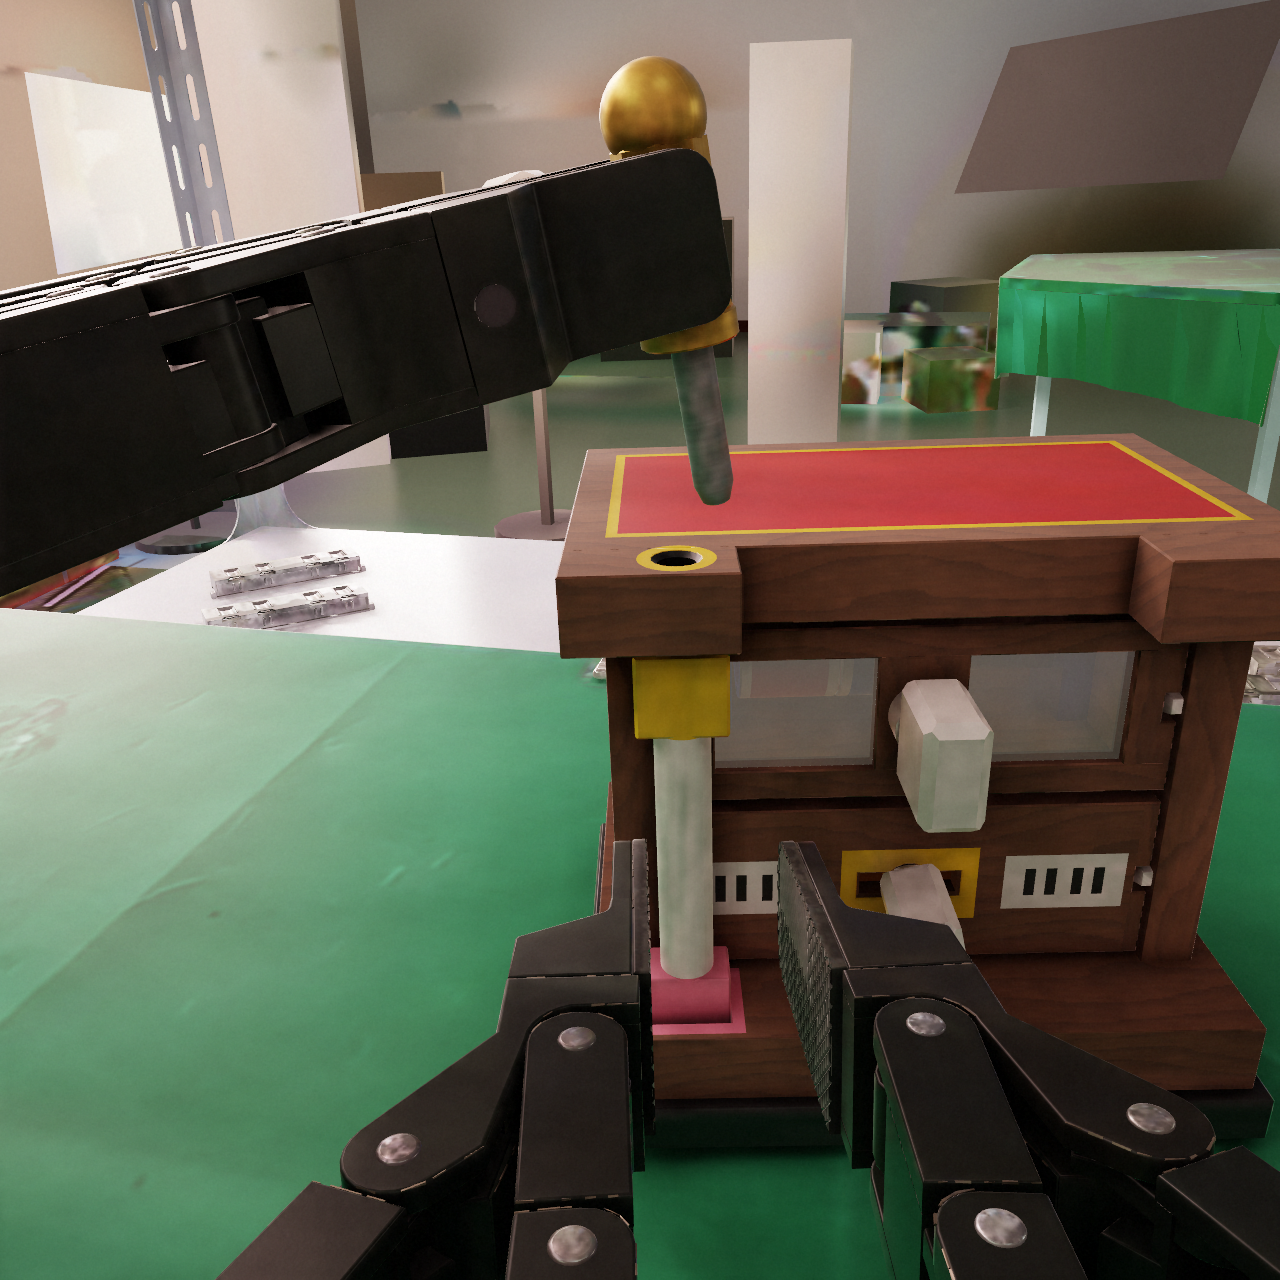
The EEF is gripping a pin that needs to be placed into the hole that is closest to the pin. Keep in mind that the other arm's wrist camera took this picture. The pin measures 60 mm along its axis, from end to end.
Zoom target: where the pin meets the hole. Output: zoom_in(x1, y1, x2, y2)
zoom_in(510, 220, 960, 670)
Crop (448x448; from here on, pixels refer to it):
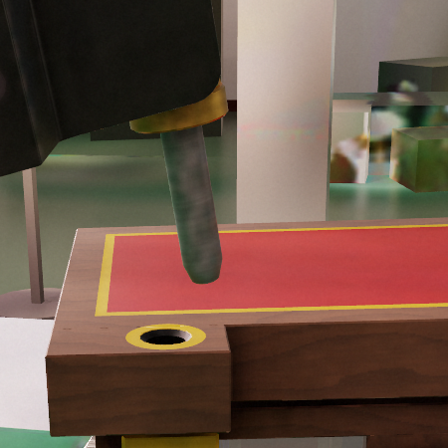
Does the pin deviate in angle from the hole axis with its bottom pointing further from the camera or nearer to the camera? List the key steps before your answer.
If it were straight, the pin would be seen about 74° from end-on
It's seen about 71° from end-on
Its top leans 74 - 71 = 3° nearer to the camera, so its bottom points further from the camera
=> further
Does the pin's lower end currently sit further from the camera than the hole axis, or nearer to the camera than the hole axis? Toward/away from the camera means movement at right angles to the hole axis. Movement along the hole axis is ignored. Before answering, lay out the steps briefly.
Bottom at [205, 280], hole at [165, 336]
Gap along the axis ≈ 11.6 mm
Pushed straight in, it lands at [206, 352]
Its miss has a component of 17.0 px nearer to the camera
Scale that way ≈ 2.05 px/mm
Offset = 17.0 / 2.05 = 8.3 mm
=> nearer
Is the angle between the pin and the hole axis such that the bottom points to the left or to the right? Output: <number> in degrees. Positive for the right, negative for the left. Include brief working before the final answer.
Bottom at [205, 280]
20 mm back along its center line: [184, 148]
If it were straight, that would be at [205, 145]
The difference has a component of 21.0 px to the left
At about 6.99 px/mm, that's 21.0 / 6.99 = 3.0 mm
Its top leans asin(3.0 / 20) = 9° that way, so its bottom points to the right
=> 9
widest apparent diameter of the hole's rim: 45 px
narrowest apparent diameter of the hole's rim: 14 px
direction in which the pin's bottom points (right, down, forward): [0.18, 0.89, 0.43]
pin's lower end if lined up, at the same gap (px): [164, 266]
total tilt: 9°
